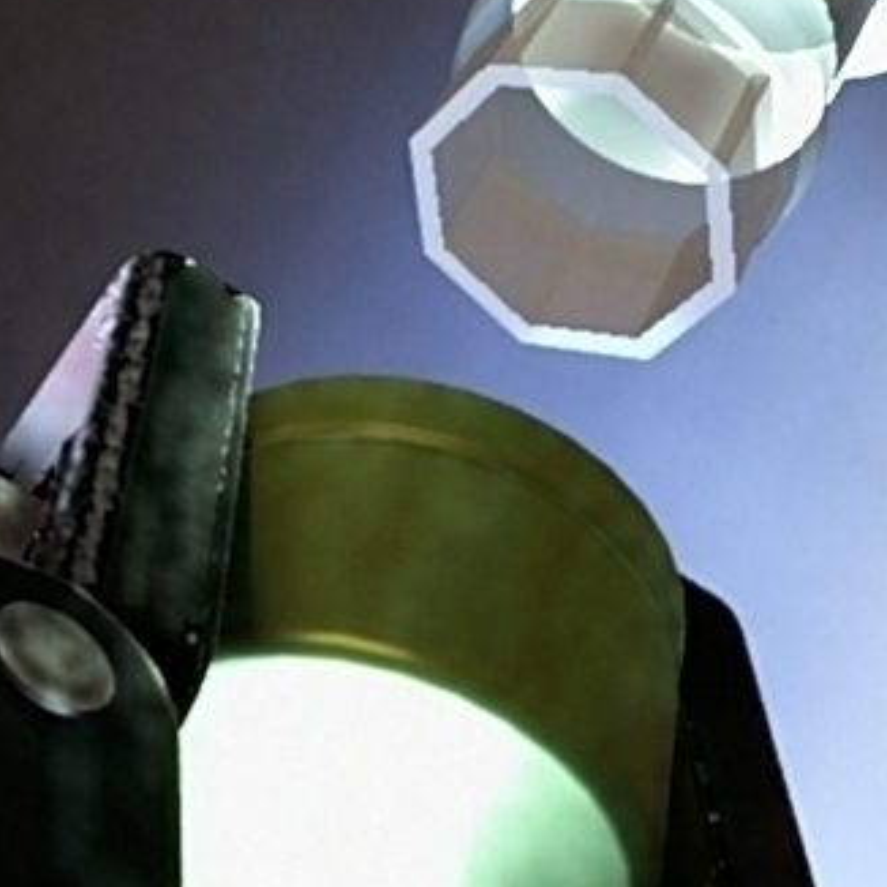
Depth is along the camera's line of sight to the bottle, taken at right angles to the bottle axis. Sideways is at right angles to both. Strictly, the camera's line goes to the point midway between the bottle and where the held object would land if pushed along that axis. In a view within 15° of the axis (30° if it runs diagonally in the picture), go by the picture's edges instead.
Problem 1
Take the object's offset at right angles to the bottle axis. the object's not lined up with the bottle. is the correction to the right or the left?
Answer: to the left
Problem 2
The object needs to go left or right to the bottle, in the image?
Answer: Left
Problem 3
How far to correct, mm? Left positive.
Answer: 2.2 mm
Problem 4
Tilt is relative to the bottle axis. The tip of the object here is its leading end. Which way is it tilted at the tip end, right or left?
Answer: left
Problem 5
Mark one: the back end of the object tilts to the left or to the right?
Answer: right
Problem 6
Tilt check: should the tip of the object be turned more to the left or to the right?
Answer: right
